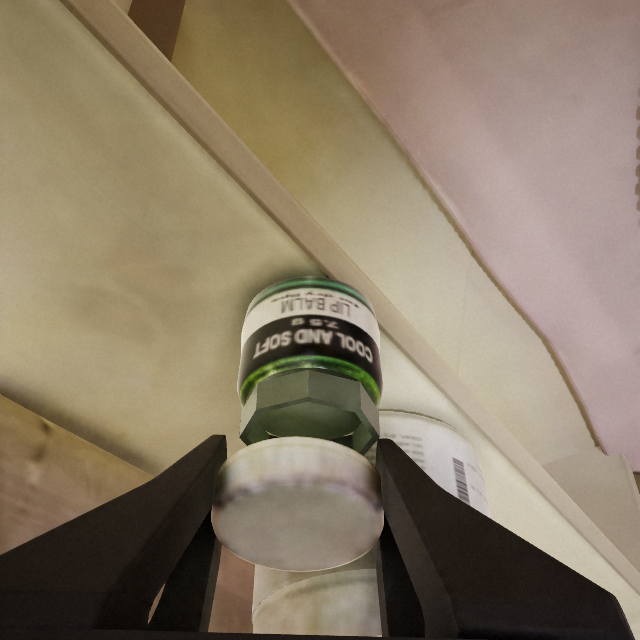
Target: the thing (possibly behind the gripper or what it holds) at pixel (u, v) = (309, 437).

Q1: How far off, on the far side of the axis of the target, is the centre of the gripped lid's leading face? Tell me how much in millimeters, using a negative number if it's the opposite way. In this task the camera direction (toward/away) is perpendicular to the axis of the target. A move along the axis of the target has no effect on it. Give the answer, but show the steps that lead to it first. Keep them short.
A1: Leading end at [298, 488], target at [309, 437]
Gap along the axis ≈ 8.1 mm
Pushed straight on, it lands at [299, 452]
Its miss has a component of 15.1 px away from the camera
Scale that way ≈ 2.65 px/mm
Offset = 15.1 / 2.65 = 5.7 mm
=> 5.7

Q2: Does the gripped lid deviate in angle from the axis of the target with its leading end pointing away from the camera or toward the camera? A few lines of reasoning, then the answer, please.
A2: If it were straight, the gripped lid would be seen about 62° from end-on
It's seen about 55° from end-on
Its back end leans 62 - 55 = 7° toward the camera, so its leading end points away from the camera
=> away

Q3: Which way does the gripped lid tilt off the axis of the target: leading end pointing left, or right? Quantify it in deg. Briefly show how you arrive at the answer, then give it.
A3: Leading end at [298, 488]
10 mm back along its center line: [296, 534]
If it were straight, that would be at [297, 537]
The difference has a component of 0.8 px left
At about 5.4 px/mm, that's 0.8 / 5.4 = 0.1 mm
Its back end leans asin(0.1 / 10) = 1° that way, so its leading end points right
=> 1° right
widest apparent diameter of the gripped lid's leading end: 167 px
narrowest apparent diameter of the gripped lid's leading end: 99 px
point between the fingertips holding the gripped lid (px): [301, 462]
